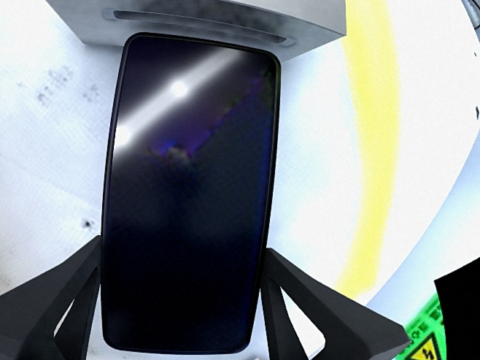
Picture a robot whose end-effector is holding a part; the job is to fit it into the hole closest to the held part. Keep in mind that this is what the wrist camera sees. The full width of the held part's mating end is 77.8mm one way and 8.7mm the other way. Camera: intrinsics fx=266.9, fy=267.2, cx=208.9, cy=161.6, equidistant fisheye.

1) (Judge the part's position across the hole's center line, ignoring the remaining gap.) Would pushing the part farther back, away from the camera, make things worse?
Yes
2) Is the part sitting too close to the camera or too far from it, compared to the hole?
Too far
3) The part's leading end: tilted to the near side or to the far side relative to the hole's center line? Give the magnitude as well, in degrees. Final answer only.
8° to the far side
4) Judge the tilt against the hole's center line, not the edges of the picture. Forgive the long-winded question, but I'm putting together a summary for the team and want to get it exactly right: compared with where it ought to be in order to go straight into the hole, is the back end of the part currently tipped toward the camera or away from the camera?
Toward
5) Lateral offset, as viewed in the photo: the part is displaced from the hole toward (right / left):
Right
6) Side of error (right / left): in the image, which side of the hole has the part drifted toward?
Right
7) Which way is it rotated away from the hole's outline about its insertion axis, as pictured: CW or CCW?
CCW
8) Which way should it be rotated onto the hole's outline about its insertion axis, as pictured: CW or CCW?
CW
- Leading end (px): (206, 41)
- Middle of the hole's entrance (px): (202, 24)
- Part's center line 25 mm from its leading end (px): (200, 88)
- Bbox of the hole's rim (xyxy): [114, 10, 286, 43]
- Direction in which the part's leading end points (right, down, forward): [0.10, -0.99, 0.03]
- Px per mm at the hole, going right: 2.3
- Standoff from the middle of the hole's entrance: 3.5 mm
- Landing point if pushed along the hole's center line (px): (206, 35)
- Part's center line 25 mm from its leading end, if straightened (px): (200, 90)
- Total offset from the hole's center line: 14.4 mm
